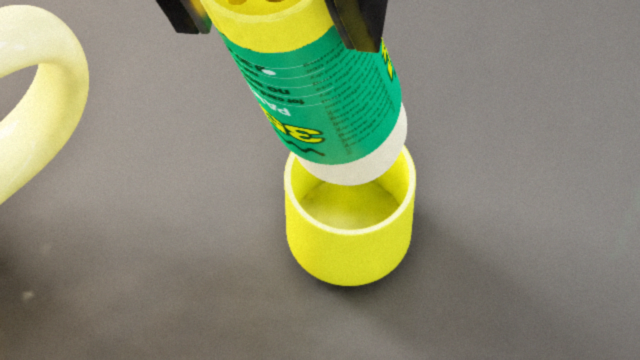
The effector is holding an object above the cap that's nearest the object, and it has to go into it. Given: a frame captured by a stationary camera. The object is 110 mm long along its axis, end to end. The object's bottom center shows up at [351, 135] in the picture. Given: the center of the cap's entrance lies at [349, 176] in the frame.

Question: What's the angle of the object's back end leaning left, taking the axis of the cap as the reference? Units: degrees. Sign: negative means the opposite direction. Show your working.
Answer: Bottom at [351, 135]
50 mm back along its center line: [314, 59]
If it were straight, that would be at [354, 20]
The difference has a component of 38.2 px left
At about 4.73 px/mm, that's 38.2 / 4.73 = 8.1 mm
Its back end leans asin(8.1 / 50) = 9° that way, so its bottom points right
Final answer: 9

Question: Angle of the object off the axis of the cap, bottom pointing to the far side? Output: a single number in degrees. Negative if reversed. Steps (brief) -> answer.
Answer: Bottom at [351, 135]
50 mm back along its center line: [314, 59]
If it were straight, that would be at [354, 20]
The difference has a component of 36.1 px to the near side
At about 4.05 px/mm, that's 36.1 / 4.05 = 8.9 mm
Its back end leans asin(8.9 / 50) = 10° that way, so its bottom points to the far side
Final answer: 10

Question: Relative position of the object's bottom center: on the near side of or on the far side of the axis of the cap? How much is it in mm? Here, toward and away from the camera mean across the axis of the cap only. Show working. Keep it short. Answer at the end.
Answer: Bottom at [351, 135], cap at [349, 176]
Gap along the axis ≈ 11.2 mm
Pushed straight in, it lands at [351, 158]
Its miss has a component of 18.5 px to the far side
Scale that way ≈ 3.78 px/mm
Offset = 18.5 / 3.78 = 4.9 mm
Final answer: Far side, 4.9 mm

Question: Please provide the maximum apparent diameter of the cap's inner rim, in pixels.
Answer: 119 px

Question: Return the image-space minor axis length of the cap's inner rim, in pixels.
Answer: 104 px

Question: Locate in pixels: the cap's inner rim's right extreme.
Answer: [409, 178]

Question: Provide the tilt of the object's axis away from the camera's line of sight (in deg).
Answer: 21°

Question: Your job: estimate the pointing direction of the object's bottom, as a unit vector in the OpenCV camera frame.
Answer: [0.17, 0.30, 0.94]

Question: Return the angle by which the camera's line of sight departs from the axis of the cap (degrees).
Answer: 28°

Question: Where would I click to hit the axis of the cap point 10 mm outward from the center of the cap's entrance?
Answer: [350, 156]
